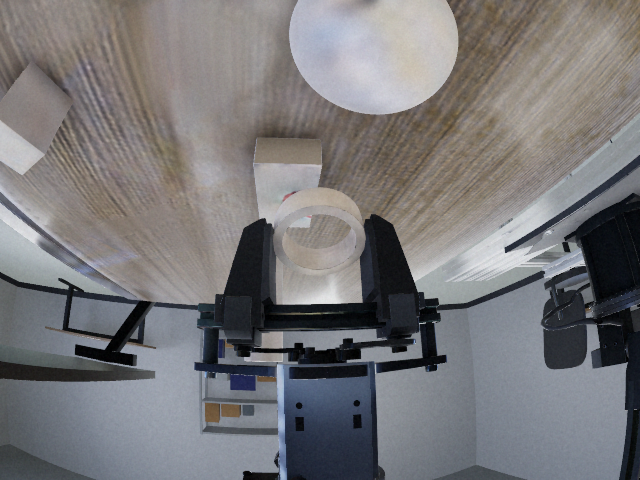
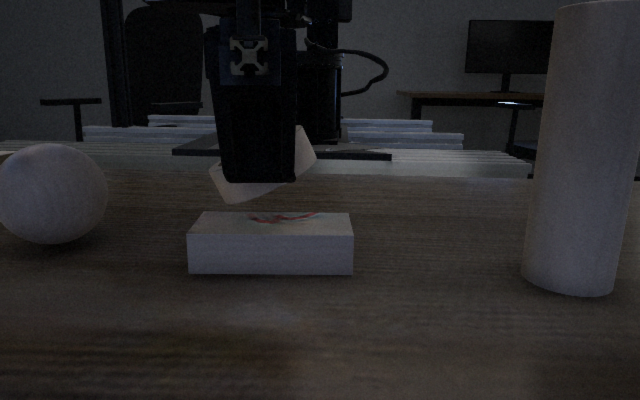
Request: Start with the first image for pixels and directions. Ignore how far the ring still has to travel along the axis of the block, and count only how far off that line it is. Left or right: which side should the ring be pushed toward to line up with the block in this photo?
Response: left

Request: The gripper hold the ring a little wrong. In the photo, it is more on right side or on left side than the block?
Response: Right side

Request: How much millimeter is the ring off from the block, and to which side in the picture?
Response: 15.7 mm to the right

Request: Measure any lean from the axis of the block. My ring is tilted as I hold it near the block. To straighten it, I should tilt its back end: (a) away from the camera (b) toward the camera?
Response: a

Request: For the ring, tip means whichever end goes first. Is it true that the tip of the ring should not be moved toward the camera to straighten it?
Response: No

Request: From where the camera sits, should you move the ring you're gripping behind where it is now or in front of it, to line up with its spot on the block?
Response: Behind

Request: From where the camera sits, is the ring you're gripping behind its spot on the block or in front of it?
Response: In front

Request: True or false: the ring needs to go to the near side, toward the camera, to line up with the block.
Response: False
